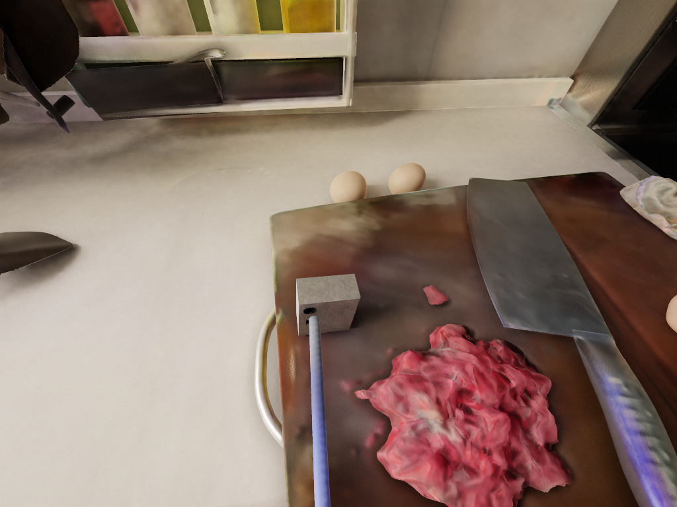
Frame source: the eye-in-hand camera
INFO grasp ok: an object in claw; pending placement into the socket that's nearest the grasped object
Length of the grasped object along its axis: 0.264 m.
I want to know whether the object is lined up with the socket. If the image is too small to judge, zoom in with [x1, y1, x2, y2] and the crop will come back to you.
[270, 280, 370, 380]
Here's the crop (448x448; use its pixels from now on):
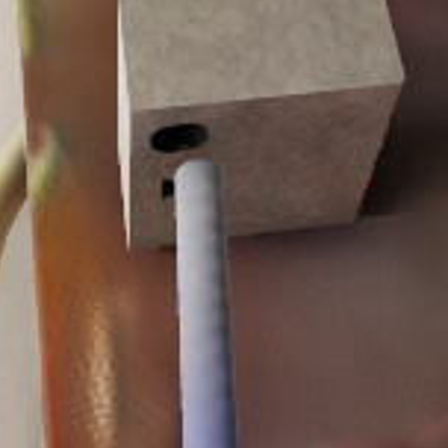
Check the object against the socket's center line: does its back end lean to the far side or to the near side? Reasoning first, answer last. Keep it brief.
If it were straight, the object would be seen about 65° from end-on
It's seen about 57° from end-on
Its back end leans 65 - 57 = 8° to the near side, so its leading end points to the far side
Answer: Near side
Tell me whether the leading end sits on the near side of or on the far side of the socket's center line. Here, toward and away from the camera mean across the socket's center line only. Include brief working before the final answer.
Leading end at [198, 169], socket at [179, 138]
Gap along the axis ≈ 6.3 mm
Pushed straight in, it lands at [193, 130]
Its miss has a component of 5.1 px to the near side
Scale that way ≈ 3.05 px/mm
Offset = 5.1 / 3.05 = 1.7 mm
Answer: Near side
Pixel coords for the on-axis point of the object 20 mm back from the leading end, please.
[204, 295]
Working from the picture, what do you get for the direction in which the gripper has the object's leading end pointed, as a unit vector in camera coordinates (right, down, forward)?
[-0.10, -0.69, 0.71]
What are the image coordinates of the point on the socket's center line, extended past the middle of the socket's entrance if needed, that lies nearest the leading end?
[184, 176]
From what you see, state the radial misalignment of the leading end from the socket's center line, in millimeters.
2.8
